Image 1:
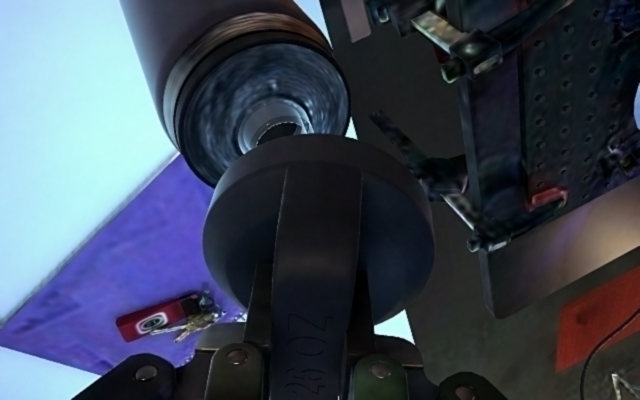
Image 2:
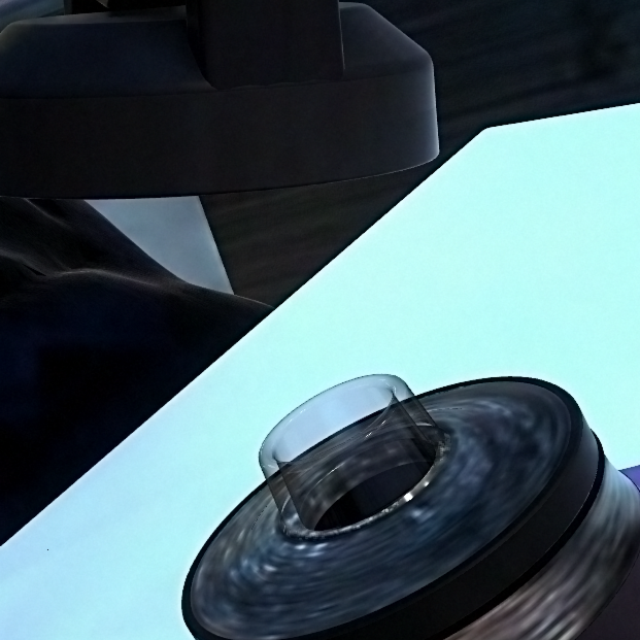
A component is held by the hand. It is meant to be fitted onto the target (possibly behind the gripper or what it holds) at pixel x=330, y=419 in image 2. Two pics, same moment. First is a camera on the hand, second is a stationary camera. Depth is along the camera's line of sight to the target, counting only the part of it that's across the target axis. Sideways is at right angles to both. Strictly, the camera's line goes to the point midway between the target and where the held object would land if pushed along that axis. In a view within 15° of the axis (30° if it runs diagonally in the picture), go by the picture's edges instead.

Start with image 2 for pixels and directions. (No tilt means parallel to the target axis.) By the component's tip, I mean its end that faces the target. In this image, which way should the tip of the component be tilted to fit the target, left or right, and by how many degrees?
Right, 24.7 degrees
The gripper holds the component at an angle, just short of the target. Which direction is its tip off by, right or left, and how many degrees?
Left, 24.7 degrees
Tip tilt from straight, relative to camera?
6.6° toward the camera.
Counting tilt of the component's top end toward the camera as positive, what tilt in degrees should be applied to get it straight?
6.6°
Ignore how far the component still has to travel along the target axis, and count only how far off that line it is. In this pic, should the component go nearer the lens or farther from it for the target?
Nearer
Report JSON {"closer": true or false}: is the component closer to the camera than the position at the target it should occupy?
{"closer": false}
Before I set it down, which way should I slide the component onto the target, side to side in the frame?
Left
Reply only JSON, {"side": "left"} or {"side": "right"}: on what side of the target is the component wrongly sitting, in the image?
{"side": "right"}
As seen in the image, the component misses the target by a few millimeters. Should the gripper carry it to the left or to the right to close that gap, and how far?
To the left, 2.2 mm
